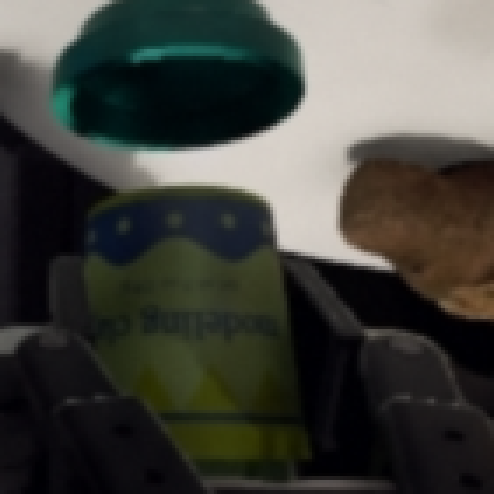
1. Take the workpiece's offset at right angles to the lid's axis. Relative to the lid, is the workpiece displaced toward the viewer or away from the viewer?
Away from the viewer
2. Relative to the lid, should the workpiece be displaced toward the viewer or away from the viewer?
Toward the viewer
